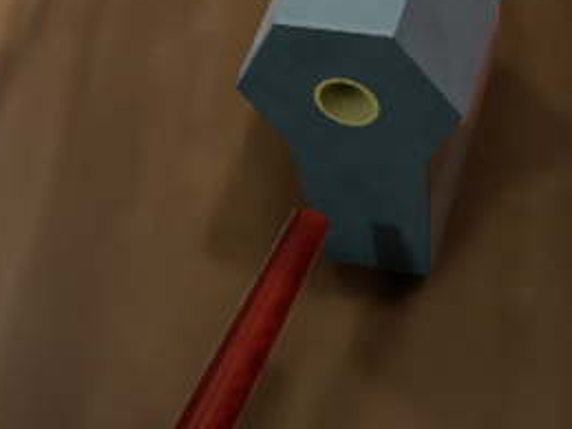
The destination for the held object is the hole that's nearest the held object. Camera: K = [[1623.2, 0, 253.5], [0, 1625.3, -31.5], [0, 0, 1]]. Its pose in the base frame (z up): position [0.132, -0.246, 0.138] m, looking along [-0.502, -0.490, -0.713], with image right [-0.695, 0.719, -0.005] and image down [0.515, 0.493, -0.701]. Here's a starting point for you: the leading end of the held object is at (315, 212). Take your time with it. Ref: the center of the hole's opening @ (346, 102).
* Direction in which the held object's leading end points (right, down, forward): [0.43, -0.67, 0.61]

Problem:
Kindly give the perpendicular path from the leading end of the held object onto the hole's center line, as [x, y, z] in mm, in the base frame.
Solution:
[0.0, -0.1, 3.7]

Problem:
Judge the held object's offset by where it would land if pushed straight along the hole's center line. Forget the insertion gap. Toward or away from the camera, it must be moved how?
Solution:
Toward the camera

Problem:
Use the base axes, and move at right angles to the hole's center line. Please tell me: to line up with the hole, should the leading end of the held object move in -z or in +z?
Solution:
+z

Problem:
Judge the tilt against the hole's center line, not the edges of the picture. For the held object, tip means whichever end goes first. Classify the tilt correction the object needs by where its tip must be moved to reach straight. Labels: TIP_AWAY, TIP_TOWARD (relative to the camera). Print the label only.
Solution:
TIP_AWAY

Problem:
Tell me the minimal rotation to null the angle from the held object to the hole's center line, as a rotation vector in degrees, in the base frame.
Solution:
[1, -2, 7]
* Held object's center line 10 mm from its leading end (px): (267, 303)

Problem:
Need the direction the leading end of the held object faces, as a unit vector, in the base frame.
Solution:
[-0.95, -0.32, 0.03]

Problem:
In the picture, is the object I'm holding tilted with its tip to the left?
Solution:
No

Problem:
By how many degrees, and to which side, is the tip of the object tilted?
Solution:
7° to the right
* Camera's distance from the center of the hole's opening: 14.7 cm
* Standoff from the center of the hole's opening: 9.9 mm
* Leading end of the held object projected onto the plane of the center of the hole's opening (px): (345, 128)
